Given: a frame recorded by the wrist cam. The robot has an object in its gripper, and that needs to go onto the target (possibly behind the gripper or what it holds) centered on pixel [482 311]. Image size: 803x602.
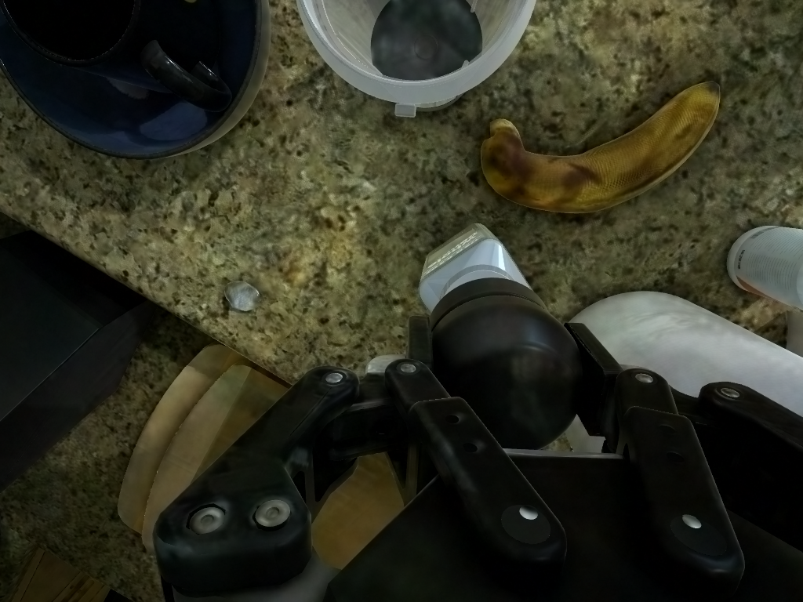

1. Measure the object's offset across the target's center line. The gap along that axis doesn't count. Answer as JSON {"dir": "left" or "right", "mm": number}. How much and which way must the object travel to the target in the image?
{"dir": "right", "mm": 2.8}

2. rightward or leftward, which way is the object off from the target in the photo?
leftward

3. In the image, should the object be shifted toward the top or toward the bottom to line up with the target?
Toward the bottom

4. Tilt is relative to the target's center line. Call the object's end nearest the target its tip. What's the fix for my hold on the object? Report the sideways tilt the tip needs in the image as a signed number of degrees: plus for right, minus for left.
4°

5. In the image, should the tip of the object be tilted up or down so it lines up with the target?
down
